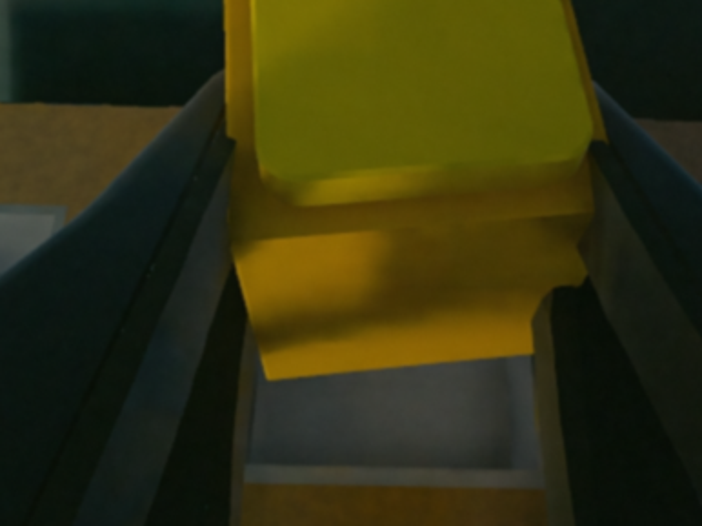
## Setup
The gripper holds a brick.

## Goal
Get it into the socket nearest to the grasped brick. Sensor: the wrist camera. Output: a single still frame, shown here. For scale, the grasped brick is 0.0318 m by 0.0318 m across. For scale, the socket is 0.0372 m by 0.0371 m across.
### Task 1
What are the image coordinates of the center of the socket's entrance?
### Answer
(385, 315)

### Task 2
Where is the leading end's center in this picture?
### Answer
(391, 238)

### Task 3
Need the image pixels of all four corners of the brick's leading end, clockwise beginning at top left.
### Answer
(257, 137), (496, 119), (542, 353), (266, 381)

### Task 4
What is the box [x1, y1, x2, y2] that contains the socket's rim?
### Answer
[225, 184, 537, 470]

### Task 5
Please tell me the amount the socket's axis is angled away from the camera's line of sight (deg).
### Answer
19.4

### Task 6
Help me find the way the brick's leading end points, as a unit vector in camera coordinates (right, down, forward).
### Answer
[-0.05, 0.53, 0.85]

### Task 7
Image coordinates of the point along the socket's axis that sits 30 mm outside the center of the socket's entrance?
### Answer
(389, 215)

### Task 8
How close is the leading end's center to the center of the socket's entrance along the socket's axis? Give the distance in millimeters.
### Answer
10.6 mm

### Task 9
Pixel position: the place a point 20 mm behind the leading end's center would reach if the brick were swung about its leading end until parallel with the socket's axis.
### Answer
(395, 160)

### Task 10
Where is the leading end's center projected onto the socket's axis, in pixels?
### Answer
(386, 285)

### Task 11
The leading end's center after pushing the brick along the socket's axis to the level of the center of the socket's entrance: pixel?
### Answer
(390, 271)

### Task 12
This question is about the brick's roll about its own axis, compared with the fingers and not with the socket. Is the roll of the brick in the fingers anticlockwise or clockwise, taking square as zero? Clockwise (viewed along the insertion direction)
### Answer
Anticlockwise

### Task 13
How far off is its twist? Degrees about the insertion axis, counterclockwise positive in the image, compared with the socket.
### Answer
+7.3

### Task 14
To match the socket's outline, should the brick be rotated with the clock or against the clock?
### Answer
with

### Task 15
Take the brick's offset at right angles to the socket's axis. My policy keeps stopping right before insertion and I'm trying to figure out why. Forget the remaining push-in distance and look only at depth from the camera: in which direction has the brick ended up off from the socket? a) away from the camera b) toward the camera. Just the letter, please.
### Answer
a

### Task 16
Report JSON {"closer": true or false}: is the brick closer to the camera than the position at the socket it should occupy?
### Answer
{"closer": false}

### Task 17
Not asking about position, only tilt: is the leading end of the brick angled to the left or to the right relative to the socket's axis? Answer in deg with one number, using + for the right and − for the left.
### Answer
-1.1

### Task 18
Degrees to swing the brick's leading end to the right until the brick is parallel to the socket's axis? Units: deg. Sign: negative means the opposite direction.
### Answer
1.1
